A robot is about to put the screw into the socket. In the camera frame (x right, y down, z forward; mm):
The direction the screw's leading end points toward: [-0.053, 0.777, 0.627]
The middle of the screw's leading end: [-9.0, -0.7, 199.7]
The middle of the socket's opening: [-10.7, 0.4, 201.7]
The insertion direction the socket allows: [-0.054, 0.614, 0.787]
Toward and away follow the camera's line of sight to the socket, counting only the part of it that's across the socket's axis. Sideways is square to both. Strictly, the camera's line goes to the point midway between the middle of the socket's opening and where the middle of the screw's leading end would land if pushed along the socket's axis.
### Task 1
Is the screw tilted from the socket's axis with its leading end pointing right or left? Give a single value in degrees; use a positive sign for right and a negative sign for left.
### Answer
0
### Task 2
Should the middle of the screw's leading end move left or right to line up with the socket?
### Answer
left
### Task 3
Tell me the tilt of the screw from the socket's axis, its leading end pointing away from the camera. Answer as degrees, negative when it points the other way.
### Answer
-13
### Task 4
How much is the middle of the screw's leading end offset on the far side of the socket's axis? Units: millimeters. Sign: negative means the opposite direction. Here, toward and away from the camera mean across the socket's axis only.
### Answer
-0.3
